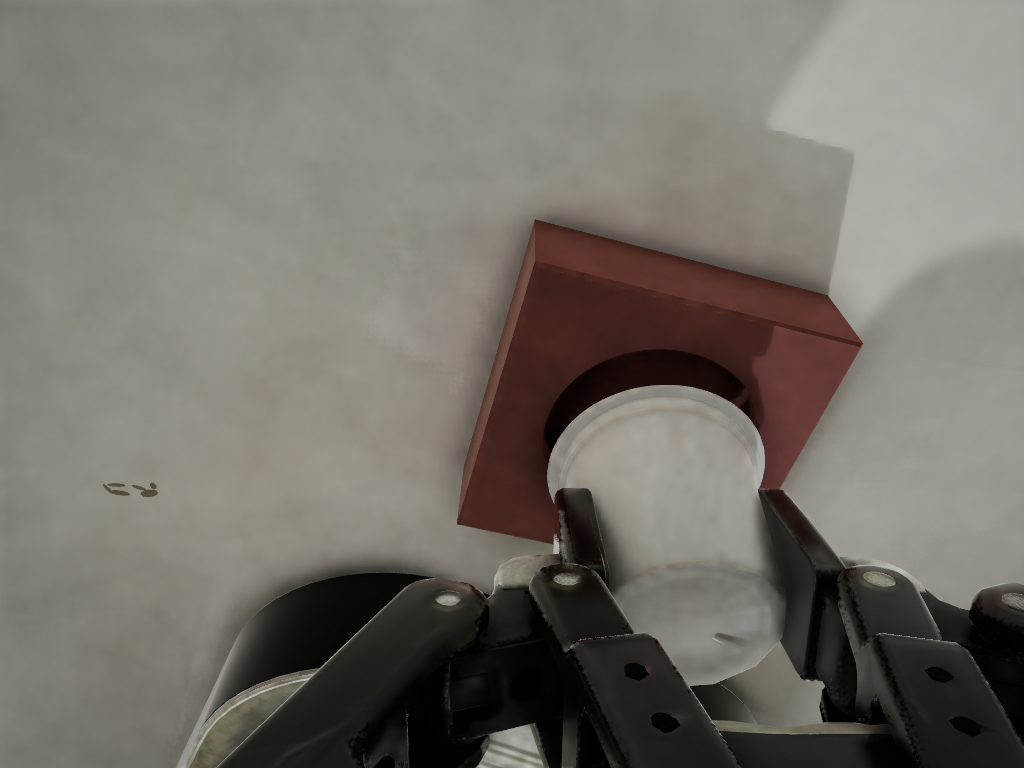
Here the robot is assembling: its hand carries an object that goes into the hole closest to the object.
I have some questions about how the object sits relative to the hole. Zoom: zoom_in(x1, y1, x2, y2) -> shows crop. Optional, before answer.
zoom_in(460, 290, 870, 700)
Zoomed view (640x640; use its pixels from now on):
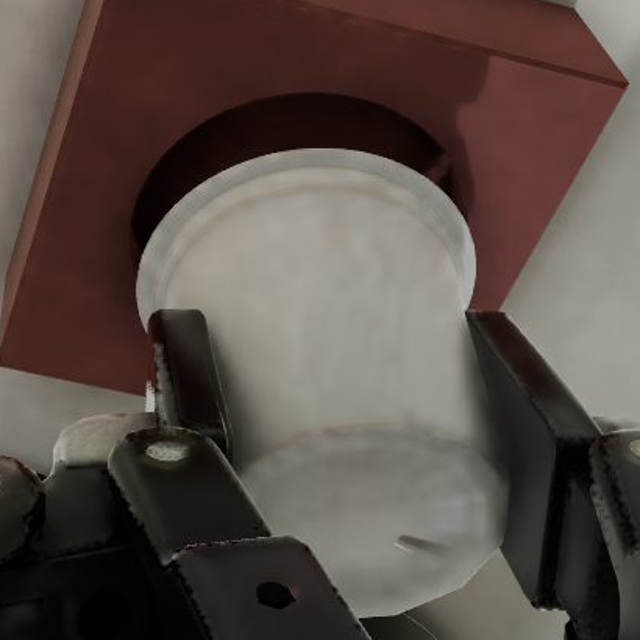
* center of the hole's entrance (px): (296, 238)
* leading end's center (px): (303, 281)
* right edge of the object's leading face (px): (473, 249)
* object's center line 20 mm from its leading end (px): (323, 375)
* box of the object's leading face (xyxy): [137, 143, 473, 400]
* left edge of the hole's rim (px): (134, 269)
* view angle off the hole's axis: 37 degrees
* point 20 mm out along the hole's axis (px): (315, 323)
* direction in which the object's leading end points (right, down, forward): [0.01, -0.56, 0.83]
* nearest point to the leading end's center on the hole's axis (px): (301, 260)
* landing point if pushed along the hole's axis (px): (298, 259)

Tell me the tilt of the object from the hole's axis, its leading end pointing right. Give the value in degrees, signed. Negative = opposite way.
0

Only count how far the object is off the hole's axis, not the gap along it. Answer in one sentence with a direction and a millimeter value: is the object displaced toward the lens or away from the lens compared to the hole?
It is displaced 4.1 mm away from the lens.

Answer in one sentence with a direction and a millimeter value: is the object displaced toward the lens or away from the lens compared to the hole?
It is displaced 4.1 mm away from the lens.

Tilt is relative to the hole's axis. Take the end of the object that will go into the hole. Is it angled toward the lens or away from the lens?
Toward the lens

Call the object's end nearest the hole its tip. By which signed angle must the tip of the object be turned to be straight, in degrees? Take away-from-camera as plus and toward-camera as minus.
+2°
